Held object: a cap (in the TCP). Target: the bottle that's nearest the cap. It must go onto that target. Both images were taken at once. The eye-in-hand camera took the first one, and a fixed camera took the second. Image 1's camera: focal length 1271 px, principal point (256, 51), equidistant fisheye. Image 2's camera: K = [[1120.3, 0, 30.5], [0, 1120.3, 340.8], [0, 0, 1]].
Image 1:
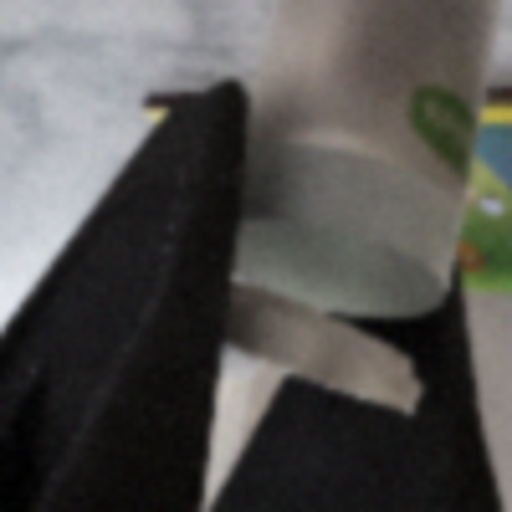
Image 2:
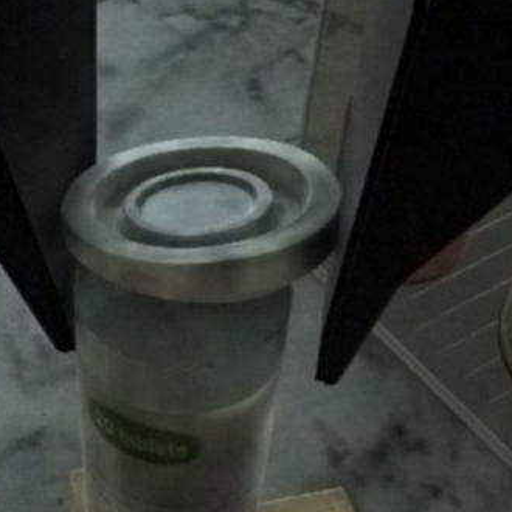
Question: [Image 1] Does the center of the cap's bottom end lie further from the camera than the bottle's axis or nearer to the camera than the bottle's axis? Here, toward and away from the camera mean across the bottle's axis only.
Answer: Further
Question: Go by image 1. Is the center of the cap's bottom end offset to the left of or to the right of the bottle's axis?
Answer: Left
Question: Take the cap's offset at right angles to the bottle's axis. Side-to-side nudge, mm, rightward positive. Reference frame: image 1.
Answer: 3.4 mm
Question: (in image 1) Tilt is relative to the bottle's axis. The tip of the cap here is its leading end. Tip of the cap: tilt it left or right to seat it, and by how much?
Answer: Left by 6°
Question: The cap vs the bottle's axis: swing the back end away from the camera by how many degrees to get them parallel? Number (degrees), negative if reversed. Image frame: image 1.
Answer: -11
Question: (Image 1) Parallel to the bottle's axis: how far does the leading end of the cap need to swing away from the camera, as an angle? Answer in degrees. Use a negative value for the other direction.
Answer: 11
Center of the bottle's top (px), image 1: (325, 273)
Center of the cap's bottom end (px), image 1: (285, 311)
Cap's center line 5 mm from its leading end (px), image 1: (270, 352)
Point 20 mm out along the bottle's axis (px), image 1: (284, 439)
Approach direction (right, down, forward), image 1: [0.24, -0.84, 0.48]
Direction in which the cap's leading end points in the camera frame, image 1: [0.35, -0.89, 0.29]
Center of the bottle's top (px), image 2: (182, 284)
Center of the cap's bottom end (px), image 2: (199, 239)
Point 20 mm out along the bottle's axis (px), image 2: (188, 166)
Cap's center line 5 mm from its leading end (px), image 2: (200, 205)
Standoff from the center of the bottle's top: 5.0 mm
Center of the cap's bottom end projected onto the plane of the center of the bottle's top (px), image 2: (197, 266)
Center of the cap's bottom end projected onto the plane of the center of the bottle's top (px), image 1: (295, 271)
